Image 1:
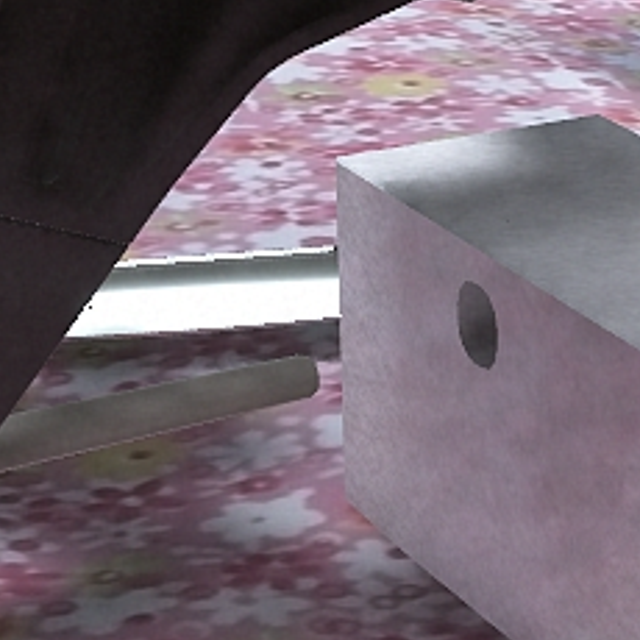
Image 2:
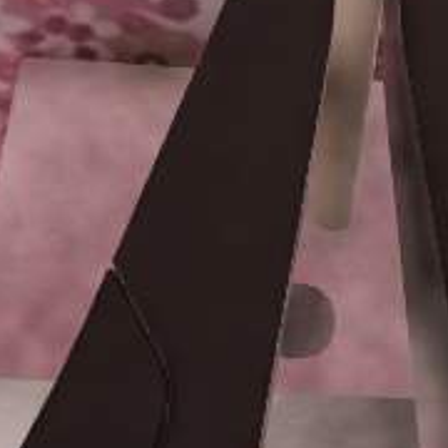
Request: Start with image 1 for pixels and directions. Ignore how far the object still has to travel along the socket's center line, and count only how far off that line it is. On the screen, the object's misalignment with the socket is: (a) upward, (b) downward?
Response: (b) downward
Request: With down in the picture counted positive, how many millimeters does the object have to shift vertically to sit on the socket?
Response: -1.8 mm
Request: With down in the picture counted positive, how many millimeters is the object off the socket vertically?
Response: 1.8 mm
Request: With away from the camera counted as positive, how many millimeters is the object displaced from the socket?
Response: 3.3 mm
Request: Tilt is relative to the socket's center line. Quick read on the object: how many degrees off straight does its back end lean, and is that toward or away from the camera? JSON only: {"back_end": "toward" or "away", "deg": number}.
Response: {"back_end": "toward", "deg": 3}
